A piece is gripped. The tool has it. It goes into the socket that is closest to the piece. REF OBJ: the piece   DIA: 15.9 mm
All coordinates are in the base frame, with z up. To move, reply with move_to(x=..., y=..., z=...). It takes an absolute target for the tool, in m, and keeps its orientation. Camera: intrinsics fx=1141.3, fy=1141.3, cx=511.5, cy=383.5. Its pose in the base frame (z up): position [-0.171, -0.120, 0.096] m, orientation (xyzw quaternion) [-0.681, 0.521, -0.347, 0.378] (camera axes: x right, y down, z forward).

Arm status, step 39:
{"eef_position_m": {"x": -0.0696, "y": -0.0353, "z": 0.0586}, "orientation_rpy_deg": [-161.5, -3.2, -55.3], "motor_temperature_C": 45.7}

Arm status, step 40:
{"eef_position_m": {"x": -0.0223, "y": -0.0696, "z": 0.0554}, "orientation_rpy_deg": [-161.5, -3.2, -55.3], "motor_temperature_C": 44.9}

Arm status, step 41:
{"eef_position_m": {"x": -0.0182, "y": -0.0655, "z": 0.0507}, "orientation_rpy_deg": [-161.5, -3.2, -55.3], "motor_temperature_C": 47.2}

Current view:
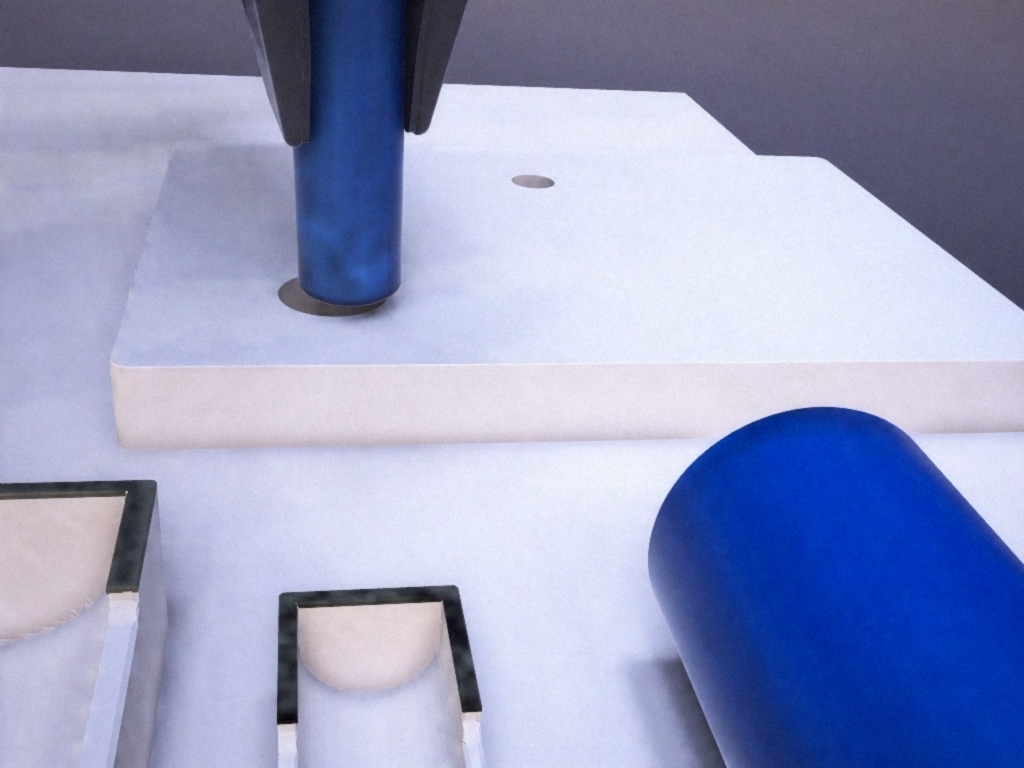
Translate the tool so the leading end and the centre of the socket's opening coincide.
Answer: move_to(x=-0.0154, y=-0.0616, z=0.0469)
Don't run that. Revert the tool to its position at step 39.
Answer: move_to(x=-0.0696, y=-0.0353, z=0.0586)
